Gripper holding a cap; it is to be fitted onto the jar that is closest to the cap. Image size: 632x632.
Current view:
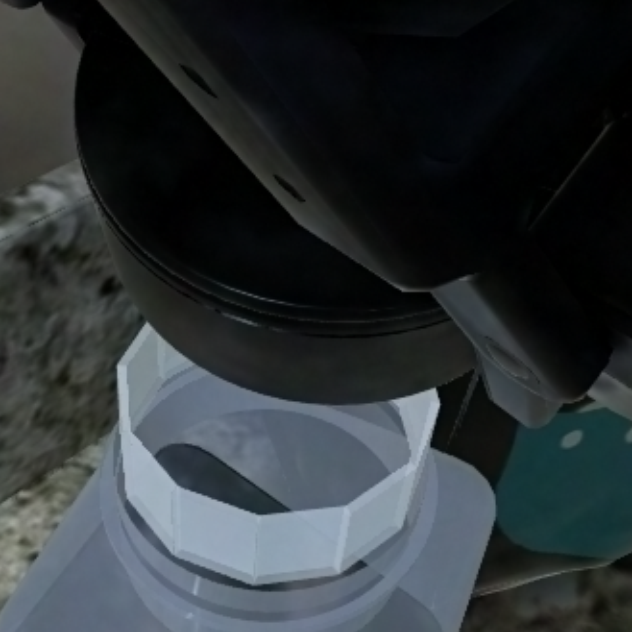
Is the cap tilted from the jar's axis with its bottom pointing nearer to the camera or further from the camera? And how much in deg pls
Further, 16°

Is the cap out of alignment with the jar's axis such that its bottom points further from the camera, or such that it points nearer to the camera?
Further

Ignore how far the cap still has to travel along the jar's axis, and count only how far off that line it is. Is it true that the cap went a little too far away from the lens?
No

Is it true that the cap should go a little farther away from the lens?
Yes

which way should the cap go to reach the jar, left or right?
left

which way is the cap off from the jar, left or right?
right
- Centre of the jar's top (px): (279, 384)
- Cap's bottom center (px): (337, 195)
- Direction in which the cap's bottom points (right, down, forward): [-0.03, 0.48, 0.88]
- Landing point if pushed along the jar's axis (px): (311, 404)
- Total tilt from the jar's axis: 17°
